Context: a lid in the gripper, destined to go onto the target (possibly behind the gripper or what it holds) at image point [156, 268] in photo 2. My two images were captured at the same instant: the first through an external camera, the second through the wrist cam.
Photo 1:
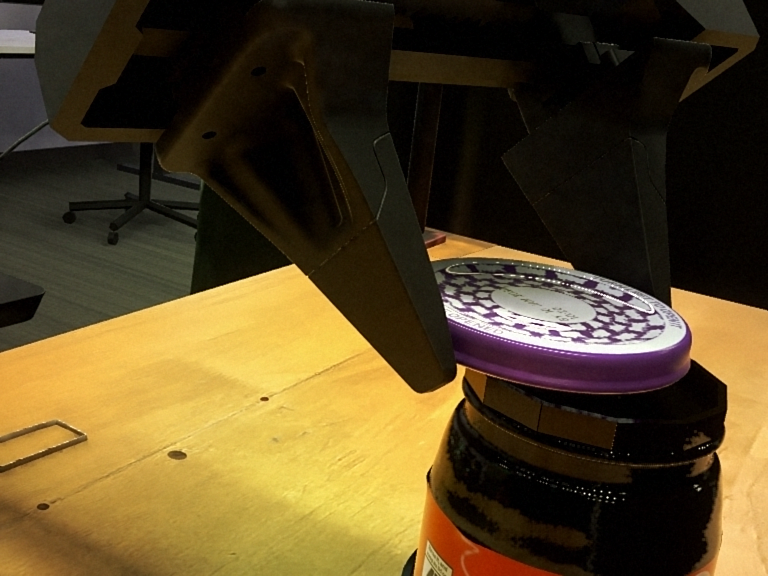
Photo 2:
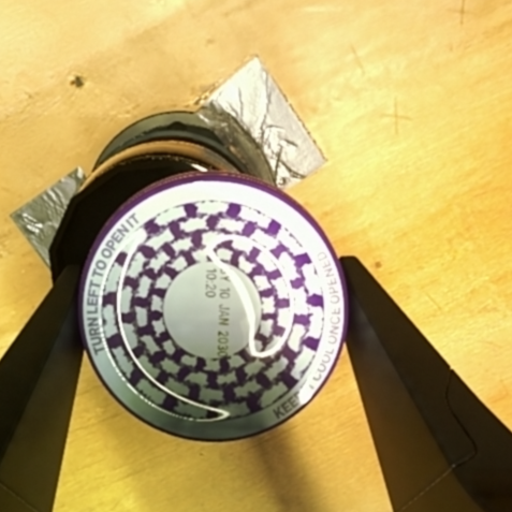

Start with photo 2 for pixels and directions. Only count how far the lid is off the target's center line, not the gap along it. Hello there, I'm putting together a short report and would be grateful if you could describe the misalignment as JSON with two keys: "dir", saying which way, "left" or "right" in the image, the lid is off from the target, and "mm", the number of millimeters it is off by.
{"dir": "right", "mm": 16}

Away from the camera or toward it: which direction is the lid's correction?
Toward the camera.

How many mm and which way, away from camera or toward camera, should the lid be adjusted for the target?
5 mm toward the camera.

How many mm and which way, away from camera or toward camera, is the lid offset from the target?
5 mm away from the camera.
